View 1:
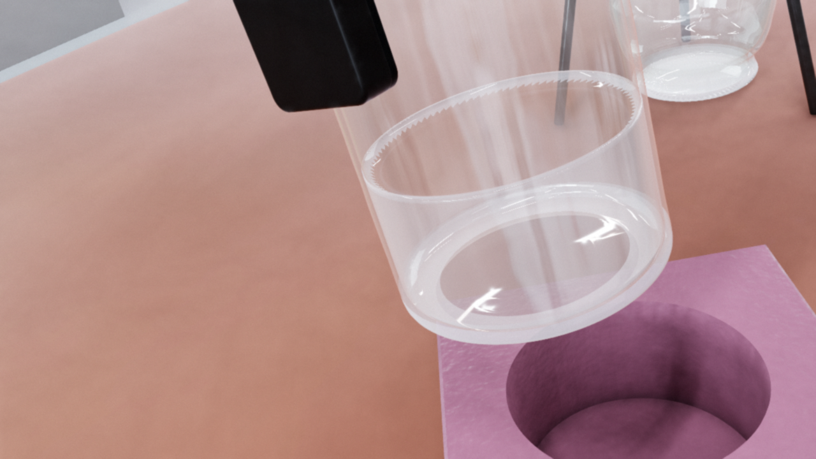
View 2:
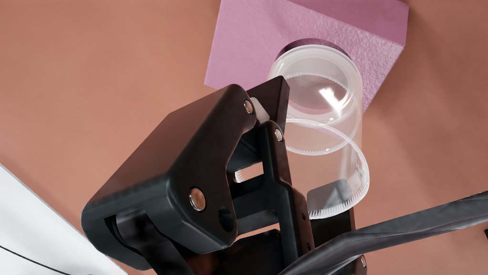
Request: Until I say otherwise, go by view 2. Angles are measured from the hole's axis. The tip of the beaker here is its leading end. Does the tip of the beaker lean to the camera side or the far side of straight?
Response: It leans to the far side, by 5°.
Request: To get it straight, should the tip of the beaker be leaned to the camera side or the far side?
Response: Lean it 5° to the camera side.
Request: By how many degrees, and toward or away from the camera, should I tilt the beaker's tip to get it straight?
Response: 5 degrees, toward the camera.
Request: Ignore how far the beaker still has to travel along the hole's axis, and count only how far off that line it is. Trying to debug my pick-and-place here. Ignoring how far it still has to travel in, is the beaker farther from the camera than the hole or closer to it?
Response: Closer
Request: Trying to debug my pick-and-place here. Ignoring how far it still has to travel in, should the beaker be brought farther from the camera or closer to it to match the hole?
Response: Farther
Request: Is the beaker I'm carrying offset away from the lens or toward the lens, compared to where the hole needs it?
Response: It's offset toward the lens.
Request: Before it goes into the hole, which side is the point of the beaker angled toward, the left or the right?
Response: It's angled toward the left.
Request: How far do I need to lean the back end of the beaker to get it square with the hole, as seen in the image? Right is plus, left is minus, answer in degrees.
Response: -5°
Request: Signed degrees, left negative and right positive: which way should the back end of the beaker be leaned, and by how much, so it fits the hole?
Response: -5°
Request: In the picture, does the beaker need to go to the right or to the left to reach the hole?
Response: It needs to go to the left.
